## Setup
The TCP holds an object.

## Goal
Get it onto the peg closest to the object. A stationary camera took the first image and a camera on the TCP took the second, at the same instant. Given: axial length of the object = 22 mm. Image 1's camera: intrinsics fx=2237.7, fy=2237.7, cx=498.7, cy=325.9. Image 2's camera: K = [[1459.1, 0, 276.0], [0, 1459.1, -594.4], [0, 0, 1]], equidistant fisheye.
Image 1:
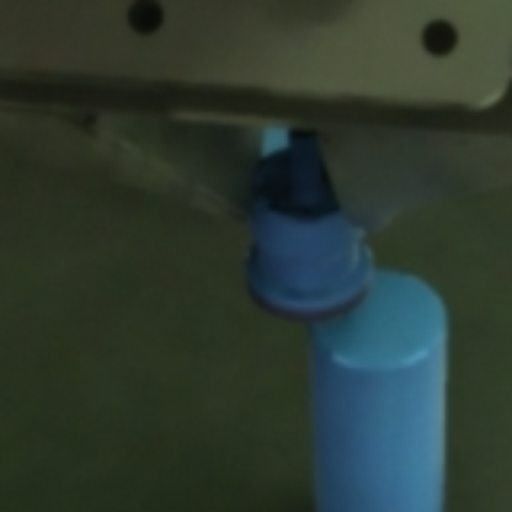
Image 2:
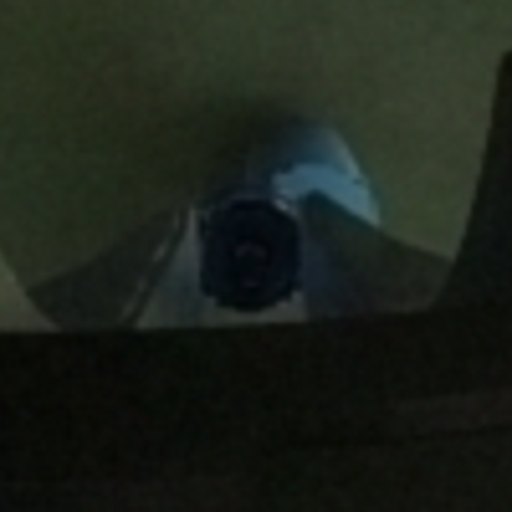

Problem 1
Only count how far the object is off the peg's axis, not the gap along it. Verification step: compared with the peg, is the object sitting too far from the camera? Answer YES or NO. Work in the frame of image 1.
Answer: YES

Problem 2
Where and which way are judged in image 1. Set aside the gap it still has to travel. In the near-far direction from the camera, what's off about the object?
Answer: It's too far from the camera.

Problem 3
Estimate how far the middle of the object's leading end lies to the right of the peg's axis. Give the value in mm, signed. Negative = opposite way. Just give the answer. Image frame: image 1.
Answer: -7.6

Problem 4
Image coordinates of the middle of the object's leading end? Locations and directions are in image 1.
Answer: (309, 282)

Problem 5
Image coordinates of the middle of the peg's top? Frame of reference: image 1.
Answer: (377, 316)

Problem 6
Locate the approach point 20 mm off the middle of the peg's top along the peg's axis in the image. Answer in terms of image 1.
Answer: (375, 188)

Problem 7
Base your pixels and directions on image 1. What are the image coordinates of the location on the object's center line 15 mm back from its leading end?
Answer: (306, 180)

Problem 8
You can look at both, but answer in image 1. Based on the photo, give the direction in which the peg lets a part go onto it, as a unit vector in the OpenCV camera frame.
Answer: [-0.03, 0.69, 0.72]

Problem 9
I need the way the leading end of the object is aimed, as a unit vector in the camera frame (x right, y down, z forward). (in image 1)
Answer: [-0.04, 0.72, 0.69]

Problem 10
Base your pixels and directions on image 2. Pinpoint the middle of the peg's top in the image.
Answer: (313, 226)

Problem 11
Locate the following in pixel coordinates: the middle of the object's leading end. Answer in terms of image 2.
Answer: (249, 237)

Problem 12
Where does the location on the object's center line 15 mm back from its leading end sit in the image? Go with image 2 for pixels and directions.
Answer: (250, 257)

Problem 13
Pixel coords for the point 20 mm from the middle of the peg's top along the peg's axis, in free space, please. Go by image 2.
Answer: (322, 259)

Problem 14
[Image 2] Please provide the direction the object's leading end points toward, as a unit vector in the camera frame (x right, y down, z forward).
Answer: [-0.02, 0.41, 0.91]

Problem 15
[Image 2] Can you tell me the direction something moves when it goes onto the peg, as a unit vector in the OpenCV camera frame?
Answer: [-0.02, 0.36, 0.93]

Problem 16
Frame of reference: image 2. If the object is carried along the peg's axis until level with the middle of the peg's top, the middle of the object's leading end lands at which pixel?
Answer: (249, 230)

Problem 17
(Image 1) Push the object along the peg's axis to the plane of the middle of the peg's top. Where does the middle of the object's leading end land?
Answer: (310, 310)

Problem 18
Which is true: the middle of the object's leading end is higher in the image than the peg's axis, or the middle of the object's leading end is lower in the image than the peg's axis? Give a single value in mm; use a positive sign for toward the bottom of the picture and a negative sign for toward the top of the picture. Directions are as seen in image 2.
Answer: 0.5
